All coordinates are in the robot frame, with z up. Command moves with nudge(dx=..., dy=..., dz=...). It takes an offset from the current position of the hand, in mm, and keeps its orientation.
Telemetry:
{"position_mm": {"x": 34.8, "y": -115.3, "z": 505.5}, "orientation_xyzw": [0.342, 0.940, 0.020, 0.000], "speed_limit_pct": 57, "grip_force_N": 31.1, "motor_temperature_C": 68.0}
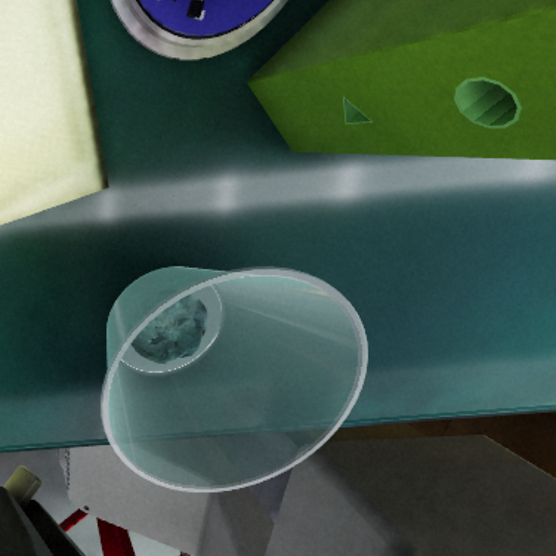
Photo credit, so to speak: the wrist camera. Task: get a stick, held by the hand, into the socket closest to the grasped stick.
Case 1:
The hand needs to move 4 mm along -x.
nudge(dx=-4.0, dy=0.0, dz=0.0)
